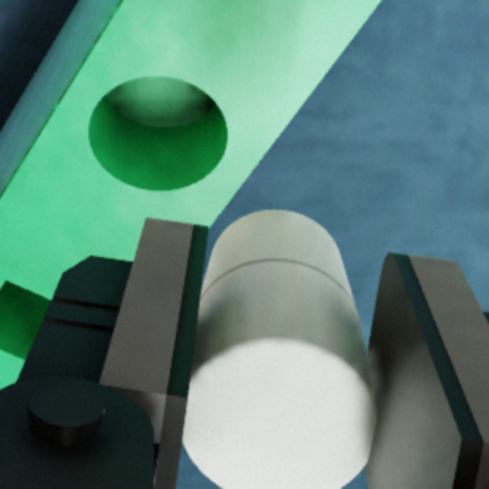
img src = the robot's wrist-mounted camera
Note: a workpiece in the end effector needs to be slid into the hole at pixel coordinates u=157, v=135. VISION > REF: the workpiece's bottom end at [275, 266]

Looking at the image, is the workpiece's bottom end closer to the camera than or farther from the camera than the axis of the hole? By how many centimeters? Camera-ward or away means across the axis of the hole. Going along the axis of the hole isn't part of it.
Closer, 0.39 cm
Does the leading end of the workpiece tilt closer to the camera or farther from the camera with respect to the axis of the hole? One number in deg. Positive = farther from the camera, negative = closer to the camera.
+10.2
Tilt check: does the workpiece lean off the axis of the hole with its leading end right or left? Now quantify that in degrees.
Right, 2.8 degrees
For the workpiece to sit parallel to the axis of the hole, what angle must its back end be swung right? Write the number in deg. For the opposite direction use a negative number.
+2.8
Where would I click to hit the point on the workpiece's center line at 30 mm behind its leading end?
[277, 426]
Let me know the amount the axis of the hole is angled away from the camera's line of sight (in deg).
35.2 degrees
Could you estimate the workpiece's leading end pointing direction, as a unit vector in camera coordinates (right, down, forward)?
[0.09, -0.32, 0.94]
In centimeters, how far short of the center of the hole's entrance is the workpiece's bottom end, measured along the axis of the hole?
3.41 cm
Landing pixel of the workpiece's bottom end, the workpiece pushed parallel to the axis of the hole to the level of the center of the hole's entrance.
[264, 115]
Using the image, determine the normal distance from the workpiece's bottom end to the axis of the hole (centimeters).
1.71 cm
